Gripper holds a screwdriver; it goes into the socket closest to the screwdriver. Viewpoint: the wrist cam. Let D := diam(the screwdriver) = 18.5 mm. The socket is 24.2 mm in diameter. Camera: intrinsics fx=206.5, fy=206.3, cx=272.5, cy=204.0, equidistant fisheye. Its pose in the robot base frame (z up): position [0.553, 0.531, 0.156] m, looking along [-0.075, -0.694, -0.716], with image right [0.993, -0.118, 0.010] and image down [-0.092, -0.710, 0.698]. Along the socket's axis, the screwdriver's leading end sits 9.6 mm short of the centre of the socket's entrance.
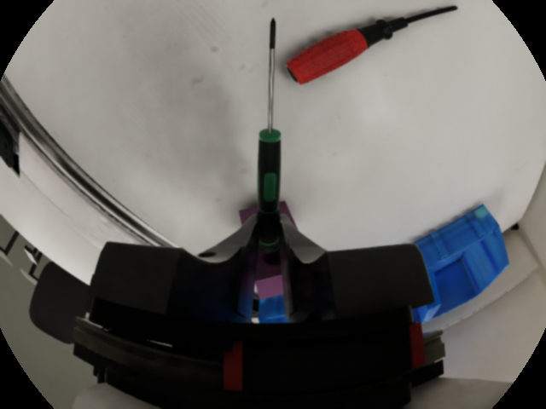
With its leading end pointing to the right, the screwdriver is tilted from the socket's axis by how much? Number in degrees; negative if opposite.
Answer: -3
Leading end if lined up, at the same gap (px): (274, 246)

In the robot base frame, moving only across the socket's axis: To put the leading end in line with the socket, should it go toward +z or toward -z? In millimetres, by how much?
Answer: 1.9 mm +z
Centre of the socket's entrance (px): (274, 252)

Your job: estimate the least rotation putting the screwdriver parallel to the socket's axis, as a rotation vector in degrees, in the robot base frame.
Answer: [-5, 0, 4]
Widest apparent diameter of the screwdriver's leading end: 23 px
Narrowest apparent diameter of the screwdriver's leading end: 20 px

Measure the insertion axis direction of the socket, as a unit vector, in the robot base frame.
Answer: [-0.08, -1.00, 0.00]

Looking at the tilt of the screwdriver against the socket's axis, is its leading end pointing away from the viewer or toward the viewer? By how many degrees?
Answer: 5° away
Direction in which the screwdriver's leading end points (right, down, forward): [-0.03, 0.65, 0.76]

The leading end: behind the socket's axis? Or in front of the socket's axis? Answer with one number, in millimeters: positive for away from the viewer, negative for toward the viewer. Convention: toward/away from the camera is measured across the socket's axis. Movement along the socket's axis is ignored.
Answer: +2.2
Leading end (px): (267, 244)
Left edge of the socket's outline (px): (260, 253)

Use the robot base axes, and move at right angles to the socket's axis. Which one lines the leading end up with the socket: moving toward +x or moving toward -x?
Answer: +x
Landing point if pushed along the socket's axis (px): (268, 250)
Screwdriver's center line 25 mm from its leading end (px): (268, 226)
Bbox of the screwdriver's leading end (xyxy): [256, 234, 279, 254]
